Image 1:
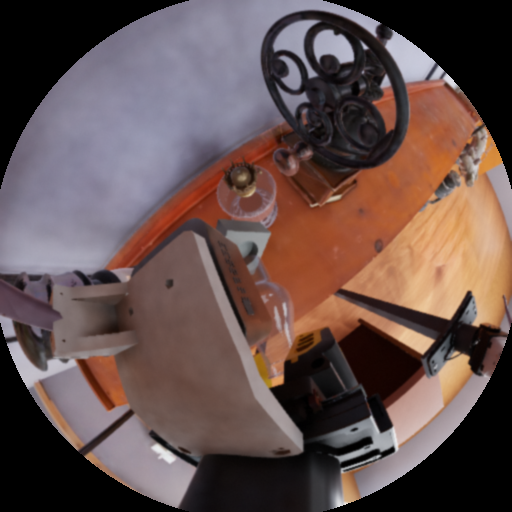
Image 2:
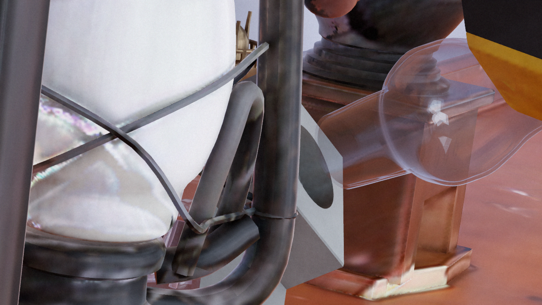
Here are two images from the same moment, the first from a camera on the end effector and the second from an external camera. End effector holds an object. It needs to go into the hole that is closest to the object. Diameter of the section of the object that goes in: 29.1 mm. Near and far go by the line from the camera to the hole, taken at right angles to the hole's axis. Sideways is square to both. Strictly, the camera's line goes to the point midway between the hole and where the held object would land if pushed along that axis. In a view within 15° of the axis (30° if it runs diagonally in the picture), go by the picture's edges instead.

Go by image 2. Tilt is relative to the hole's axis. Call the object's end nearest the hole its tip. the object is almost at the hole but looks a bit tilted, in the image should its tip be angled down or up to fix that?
its tip should be angled down.
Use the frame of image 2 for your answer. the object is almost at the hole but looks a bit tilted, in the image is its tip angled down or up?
its tip is angled up.
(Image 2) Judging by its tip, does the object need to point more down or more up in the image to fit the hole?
down
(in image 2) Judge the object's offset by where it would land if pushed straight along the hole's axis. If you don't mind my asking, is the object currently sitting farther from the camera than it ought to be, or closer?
closer
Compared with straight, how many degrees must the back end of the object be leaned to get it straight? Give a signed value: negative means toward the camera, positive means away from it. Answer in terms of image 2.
+15°
